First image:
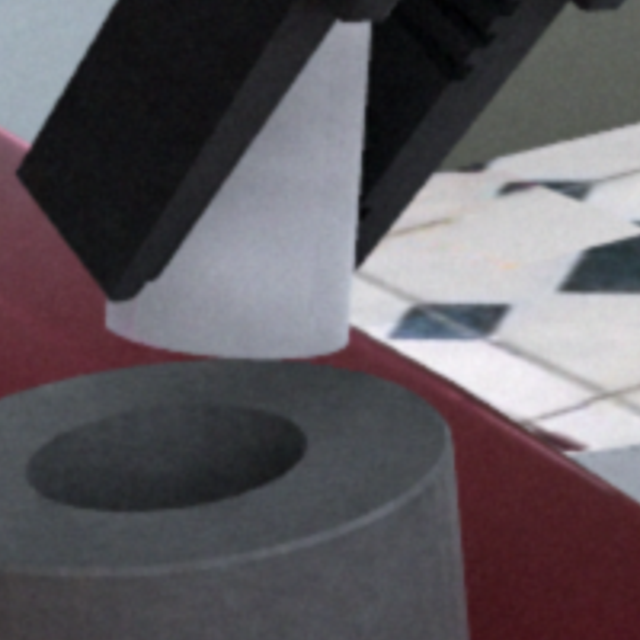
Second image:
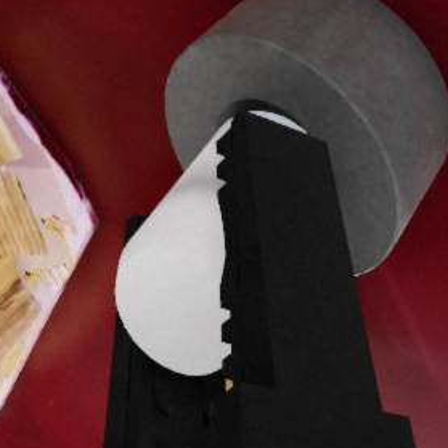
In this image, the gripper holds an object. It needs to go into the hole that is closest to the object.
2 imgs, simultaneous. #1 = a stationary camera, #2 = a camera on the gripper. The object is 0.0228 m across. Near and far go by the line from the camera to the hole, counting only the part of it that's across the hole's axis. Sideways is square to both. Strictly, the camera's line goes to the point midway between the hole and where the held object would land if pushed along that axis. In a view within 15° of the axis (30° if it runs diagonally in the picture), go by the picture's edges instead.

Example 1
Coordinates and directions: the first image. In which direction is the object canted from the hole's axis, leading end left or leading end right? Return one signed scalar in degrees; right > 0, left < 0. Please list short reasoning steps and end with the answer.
Leading end at (226, 331)
10 mm back along its center line: (235, 223)
If it were straight, that would be at (216, 227)
The difference has a component of 20.1 px right
At about 11.02 px/mm, that's 20.1 / 11.02 = 1.8 mm
Its rear end leans asin(1.8 / 10) = 10° that way, so its leading end points left
Answer: -10

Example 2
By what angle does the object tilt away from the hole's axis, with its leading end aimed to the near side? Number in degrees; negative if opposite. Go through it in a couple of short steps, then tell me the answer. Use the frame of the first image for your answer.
If it were straight, the object would be seen about 71° from end-on
It's seen about 78° from end-on
Its rear end leans 78 - 71 = 7° to the far side, so its leading end points to the near side
Answer: 7

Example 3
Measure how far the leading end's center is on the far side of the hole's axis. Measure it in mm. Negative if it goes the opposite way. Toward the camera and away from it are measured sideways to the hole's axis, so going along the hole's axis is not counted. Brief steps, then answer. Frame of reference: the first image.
The first image: leading end at (226, 331), hole at (166, 456)
The second image: leading end at (269, 172), hole at (271, 160)
Let g be the gap along the axis, d the offset away from the first image's camera, and s the offset to the right in the first image
s ≈ 6.7 mm
In the first image it looks 10.7 mm out along the axis: 0.93 g + 0.36 d = 10.7
In the second image it looks 1.6 mm out along the axis: 0.8 g - 0.47 d - 0.38 s = 1.6
Solving: g = 9.0 mm, d = 6.5 mm
Answer: 6.5

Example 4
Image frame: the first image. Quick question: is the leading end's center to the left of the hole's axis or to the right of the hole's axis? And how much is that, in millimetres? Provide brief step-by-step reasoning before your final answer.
Leading end at (226, 331), hole at (166, 456)
Gap along the axis ≈ 9.0 mm
Pushed straight in, it lands at (236, 423)
Its miss has a component of 73.0 px right
Scale that way ≈ 10.96 px/mm
Offset = 73.0 / 10.96 = 6.7 mm
Answer: 6.7 mm right
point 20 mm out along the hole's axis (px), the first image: (143, 246)
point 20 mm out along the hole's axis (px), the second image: (205, 237)
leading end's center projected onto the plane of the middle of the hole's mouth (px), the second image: (297, 140)

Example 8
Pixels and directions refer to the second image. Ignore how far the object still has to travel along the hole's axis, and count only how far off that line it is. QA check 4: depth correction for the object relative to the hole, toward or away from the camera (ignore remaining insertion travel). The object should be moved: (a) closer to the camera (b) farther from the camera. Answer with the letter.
b

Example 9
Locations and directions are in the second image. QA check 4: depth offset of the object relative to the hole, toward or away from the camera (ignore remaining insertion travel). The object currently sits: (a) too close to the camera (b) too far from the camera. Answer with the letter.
a
